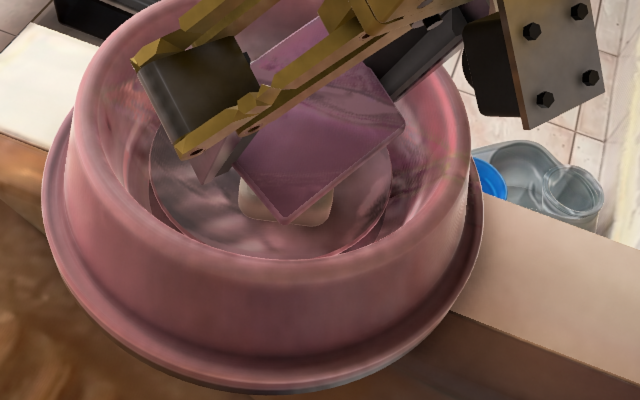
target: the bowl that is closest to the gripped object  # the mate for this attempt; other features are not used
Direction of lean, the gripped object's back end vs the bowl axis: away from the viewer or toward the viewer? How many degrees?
0 deg

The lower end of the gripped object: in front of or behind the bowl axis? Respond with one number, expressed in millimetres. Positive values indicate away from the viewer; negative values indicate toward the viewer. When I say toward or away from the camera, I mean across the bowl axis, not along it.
-5.7
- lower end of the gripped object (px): (305, 116)
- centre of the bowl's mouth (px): (278, 104)
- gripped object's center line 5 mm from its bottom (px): (306, 107)
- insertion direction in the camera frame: [-0.13, 0.56, 0.82]
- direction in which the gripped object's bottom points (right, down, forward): [-0.13, 0.57, 0.82]
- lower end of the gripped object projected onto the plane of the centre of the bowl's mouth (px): (304, 119)
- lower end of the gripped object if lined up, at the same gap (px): (278, 101)
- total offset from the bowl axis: 13.1 mm
